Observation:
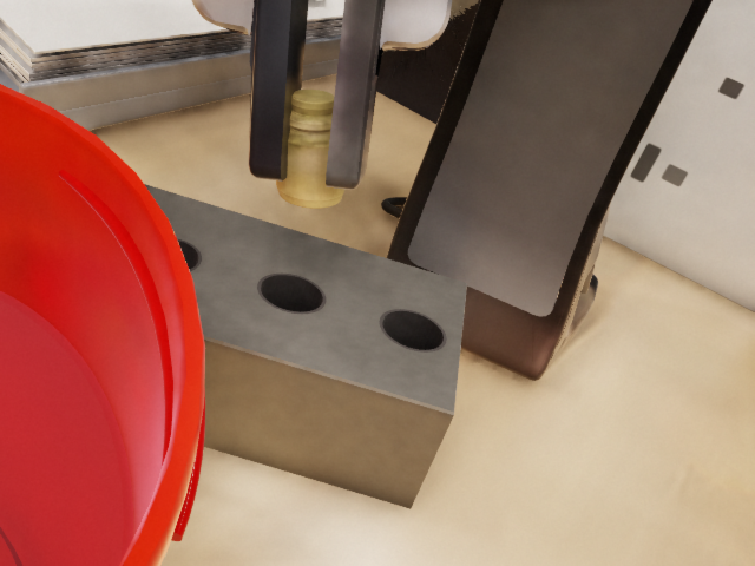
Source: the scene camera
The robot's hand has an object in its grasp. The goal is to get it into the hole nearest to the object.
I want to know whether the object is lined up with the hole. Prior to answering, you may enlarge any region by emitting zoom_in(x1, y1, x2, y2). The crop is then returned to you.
zoom_in(170, 100, 520, 450)
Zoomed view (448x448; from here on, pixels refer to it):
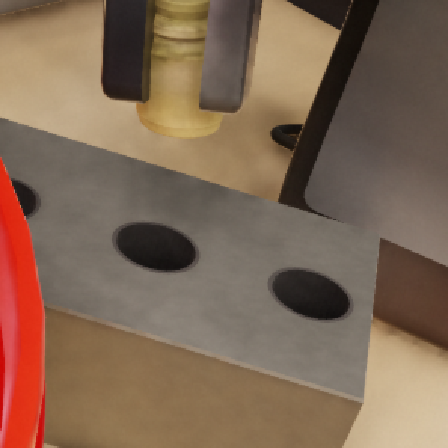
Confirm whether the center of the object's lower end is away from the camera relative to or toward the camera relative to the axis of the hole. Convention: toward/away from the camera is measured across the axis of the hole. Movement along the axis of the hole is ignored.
toward
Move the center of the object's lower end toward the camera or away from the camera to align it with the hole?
away
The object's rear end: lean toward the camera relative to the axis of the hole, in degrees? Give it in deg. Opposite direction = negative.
-3
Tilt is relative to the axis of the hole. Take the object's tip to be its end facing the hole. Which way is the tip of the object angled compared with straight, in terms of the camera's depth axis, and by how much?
Toward the camera, 3°
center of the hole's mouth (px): [156, 246]
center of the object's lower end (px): [179, 122]
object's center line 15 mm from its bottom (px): [182, 37]
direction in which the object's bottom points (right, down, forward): [-0.08, 0.83, 0.54]
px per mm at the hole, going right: 5.3
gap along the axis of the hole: 29.1 mm
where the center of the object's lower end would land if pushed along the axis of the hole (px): [149, 255]
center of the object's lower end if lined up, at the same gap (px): [186, 114]
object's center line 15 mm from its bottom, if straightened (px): [198, 42]
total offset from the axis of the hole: 3.2 mm
